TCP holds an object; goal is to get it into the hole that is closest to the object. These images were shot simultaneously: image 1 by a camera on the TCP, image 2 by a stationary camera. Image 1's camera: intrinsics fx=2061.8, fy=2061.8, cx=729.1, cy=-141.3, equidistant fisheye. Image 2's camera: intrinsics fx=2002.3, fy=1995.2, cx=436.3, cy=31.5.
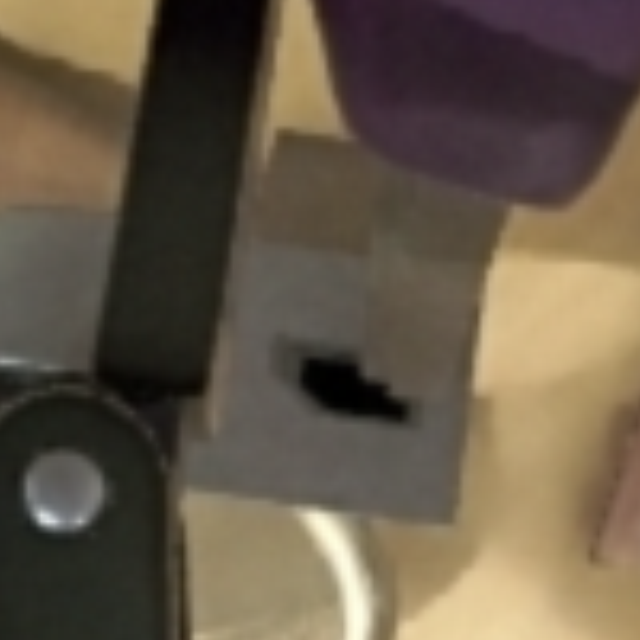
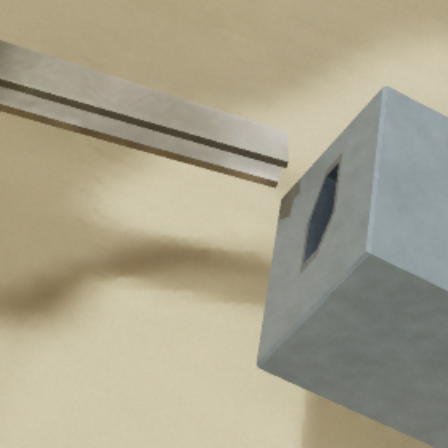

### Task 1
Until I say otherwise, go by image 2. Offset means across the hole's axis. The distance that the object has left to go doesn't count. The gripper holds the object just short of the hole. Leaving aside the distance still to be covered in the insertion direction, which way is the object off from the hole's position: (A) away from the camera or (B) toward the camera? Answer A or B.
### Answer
A
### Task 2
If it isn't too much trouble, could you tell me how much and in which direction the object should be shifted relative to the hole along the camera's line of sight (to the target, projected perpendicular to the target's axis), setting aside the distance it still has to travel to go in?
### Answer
5.0 mm toward the camera
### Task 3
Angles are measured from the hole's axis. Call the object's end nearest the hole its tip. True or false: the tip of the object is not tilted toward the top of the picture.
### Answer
False
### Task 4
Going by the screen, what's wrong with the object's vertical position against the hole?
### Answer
It's high
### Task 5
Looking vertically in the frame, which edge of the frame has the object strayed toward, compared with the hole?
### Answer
The top edge
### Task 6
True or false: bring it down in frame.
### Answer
True
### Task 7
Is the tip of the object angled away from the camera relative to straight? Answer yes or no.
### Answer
no
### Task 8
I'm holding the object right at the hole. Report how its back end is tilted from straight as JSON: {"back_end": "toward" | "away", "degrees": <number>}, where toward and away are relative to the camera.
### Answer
{"back_end": "away", "degrees": 12}
